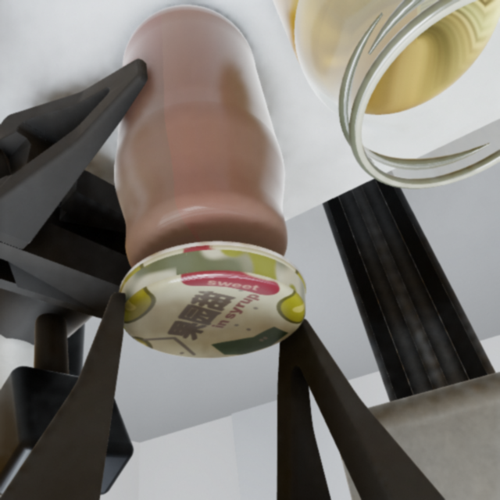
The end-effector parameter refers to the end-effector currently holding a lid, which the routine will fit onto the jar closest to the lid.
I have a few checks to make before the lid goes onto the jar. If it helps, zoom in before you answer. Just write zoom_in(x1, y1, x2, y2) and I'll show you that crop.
zoom_in(100, 140, 370, 410)
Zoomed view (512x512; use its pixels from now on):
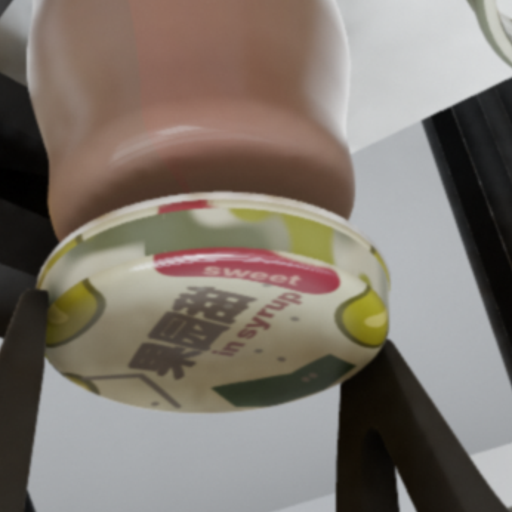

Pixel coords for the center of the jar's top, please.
(208, 227)

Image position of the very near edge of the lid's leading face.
(205, 188)

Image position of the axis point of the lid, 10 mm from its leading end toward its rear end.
(218, 349)

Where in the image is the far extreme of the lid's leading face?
(224, 370)

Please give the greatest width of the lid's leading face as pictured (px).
352 px

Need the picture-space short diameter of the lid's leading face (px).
181 px

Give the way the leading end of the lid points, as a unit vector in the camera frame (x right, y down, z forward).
[-0.07, -0.80, 0.60]

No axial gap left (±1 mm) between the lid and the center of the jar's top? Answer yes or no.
No

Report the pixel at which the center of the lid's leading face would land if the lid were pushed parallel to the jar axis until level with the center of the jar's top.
(211, 246)

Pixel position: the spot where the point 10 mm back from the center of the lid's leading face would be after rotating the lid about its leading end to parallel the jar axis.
(222, 348)

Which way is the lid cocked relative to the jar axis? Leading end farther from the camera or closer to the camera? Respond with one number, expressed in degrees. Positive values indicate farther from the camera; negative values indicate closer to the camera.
-1

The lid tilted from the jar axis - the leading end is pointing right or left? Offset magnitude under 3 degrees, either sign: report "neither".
Right

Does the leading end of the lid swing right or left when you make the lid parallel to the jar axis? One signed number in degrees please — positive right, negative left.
-4

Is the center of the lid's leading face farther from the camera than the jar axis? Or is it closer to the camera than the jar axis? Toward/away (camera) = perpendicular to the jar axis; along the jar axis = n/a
Farther

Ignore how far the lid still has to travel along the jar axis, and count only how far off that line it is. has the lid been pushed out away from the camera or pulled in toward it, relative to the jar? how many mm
pushed out away from the camera, 5.7 mm
